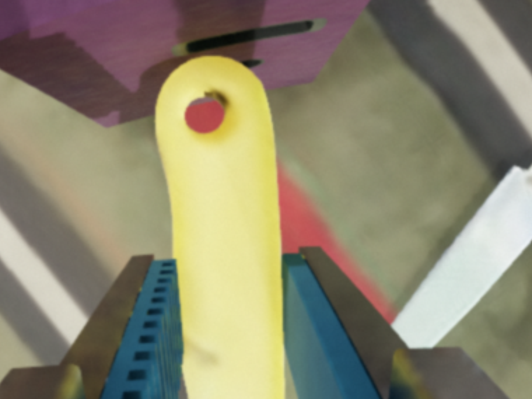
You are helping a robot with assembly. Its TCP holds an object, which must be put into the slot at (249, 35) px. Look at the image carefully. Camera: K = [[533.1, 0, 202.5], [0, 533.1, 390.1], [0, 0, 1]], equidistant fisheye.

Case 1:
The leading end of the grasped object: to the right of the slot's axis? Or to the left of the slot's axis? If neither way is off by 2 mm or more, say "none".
Left

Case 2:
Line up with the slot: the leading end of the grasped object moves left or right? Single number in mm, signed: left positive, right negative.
-7.4

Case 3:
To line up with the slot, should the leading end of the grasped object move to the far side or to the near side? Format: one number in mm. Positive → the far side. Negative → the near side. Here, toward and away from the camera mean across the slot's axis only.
-2.3

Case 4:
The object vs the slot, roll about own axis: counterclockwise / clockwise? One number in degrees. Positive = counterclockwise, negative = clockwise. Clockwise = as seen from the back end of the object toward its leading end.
0

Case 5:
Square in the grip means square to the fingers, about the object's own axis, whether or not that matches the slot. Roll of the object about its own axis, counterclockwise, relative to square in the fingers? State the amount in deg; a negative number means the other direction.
1

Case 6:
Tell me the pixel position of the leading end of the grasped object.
(207, 57)

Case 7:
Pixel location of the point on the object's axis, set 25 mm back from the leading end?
(222, 203)

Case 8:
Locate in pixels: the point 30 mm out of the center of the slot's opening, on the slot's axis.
(292, 213)

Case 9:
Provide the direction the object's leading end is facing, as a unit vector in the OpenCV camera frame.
[-0.10, -0.94, -0.33]

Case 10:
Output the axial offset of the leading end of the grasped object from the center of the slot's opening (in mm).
1.4 mm

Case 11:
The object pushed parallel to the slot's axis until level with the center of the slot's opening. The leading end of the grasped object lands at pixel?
(205, 49)
